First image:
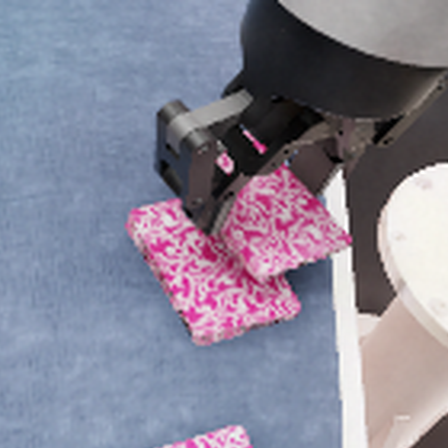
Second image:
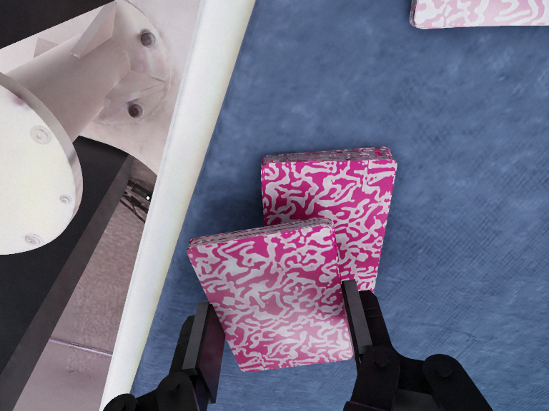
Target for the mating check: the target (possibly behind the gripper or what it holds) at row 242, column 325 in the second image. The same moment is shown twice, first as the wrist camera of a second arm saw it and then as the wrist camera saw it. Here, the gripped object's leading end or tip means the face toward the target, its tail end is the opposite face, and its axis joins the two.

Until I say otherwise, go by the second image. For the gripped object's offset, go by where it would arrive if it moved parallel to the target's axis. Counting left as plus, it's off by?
25 mm
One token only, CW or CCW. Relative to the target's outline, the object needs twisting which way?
CW
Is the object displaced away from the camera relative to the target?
Yes
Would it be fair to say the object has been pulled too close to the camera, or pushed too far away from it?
pushed
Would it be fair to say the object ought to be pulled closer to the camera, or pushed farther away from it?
pulled
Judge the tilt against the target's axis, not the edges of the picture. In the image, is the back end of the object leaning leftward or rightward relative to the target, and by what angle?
Leftward, 3°
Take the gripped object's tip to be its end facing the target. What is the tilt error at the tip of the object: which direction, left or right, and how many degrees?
Right, 3°
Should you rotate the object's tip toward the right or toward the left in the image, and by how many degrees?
Toward the left, 3°
